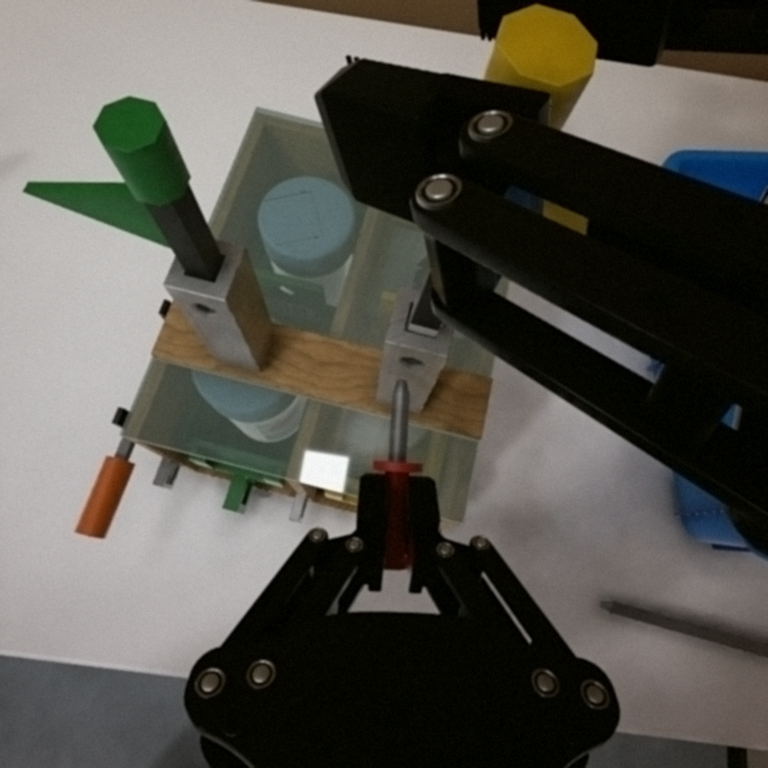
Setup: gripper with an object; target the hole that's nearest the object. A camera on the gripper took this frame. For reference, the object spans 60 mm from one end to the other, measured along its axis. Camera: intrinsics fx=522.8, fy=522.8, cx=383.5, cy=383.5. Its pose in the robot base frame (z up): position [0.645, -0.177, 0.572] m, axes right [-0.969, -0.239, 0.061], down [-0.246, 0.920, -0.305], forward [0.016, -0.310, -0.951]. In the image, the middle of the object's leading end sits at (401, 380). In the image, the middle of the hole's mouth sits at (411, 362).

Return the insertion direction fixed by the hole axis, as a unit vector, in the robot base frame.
[0.00, -1.00, 0.00]
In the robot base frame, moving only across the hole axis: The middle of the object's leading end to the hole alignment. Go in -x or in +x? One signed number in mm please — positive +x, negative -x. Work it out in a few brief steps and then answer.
Move right ≈ 1.8 mm, along [-1.00, 0.00, 0.02]
Move away from the camera ≈ -6.0 mm, along [-0.02, 0.00, -1.00]
x: 1.8 × -1.0 + -6.0 × -0.02 = -1.7 mm
Answer: -1.7
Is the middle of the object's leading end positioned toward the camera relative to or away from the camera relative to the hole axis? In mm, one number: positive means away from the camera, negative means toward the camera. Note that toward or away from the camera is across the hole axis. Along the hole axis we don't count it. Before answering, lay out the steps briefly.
Leading end at (401, 380), hole at (411, 362)
Gap along the axis ≈ 4.6 mm
Pushed straight in, it lands at (404, 367)
Its miss has a component of 6.4 px away from the camera
Scale that way ≈ 1.07 px/mm
Offset = 6.4 / 1.07 = 6.0 mm
Answer: 6.0
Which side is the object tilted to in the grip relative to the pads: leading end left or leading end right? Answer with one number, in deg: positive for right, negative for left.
0
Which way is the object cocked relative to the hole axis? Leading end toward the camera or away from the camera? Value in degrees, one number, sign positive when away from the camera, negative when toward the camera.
-10
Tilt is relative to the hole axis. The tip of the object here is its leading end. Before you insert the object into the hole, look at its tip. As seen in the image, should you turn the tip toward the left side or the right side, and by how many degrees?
The right side, 11 degrees
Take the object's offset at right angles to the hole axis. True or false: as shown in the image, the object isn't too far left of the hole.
False
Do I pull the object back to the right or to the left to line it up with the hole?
right
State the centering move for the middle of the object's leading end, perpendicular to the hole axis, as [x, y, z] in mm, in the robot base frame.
[-1.7, 0.0, 6.0]
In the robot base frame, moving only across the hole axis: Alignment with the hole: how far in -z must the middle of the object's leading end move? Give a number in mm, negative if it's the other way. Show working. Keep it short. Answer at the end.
Move right ≈ 1.8 mm, along [-1.00, 0.00, 0.02]
Move away from the camera ≈ -6.0 mm, along [-0.02, 0.00, -1.00]
z: 1.8 × 0.02 + -6.0 × -1.0 = 6.0 mm
Answer: -6.0
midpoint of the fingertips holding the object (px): (395, 478)
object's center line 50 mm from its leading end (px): (393, 534)
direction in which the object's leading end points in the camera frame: [0.06, -0.99, 0.14]
